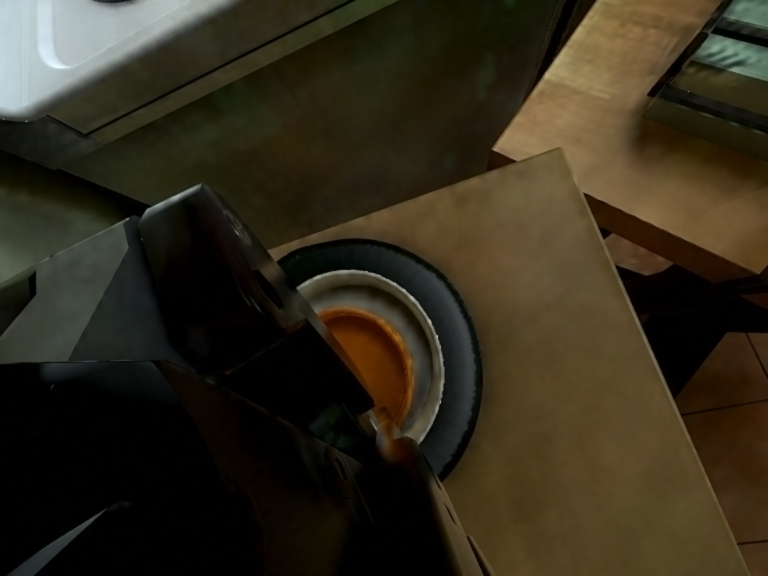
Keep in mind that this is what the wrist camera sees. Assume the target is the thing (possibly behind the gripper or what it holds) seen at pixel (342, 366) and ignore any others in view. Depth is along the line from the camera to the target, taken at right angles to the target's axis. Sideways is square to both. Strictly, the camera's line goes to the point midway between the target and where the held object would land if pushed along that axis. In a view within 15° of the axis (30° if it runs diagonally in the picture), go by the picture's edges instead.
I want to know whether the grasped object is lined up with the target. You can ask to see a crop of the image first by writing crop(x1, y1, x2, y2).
crop(130, 146, 560, 576)
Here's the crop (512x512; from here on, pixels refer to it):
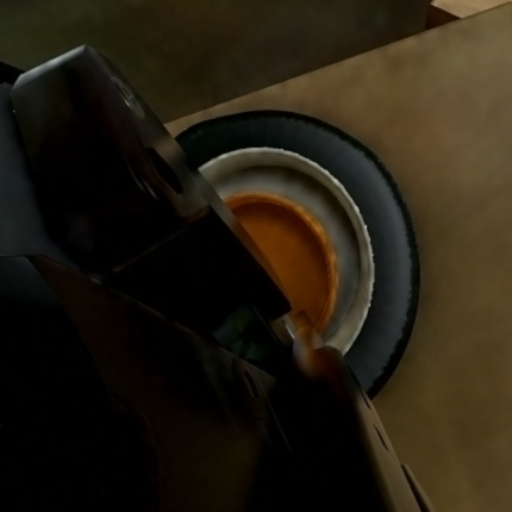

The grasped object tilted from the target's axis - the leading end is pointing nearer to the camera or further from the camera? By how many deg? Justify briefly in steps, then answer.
If it were straight, the grasped object would be seen about 22° from end-on
It's seen about 23° from end-on
Its rear end leans 23 - 22 = 1° further from the camera, so its leading end points nearer to the camera
Answer: 1 deg nearer

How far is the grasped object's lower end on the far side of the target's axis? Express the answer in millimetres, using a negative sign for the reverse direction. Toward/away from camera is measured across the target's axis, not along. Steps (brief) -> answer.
Leading end at (262, 271), target at (252, 262)
Gap along the axis ≈ 4.6 mm
Pushed straight in, it lands at (266, 269)
Its miss has a component of 10.2 px nearer to the camera
Scale that way ≈ 2.39 px/mm
Offset = 10.2 / 2.39 = 4.3 mm
Answer: -4.3

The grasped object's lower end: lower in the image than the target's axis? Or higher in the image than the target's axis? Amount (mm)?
4.8 mm lower
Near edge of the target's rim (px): (354, 214)
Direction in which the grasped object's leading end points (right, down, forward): [0.24, 0.12, 0.96]
